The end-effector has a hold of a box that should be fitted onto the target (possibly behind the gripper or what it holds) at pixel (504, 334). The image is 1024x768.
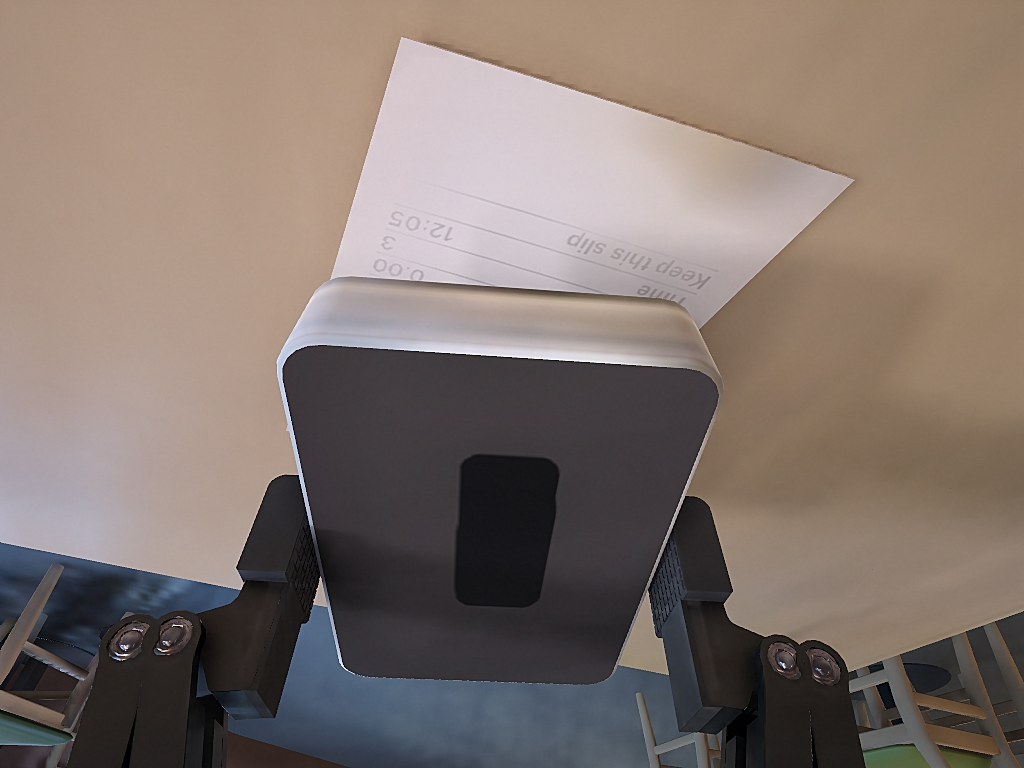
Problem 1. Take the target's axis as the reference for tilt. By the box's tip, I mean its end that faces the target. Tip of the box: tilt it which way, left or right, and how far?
2° to the right
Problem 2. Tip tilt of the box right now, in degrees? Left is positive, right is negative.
+2°
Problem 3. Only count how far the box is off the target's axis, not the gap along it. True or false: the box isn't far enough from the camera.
False
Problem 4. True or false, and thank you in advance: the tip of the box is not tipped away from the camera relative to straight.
False
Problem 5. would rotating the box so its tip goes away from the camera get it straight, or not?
no
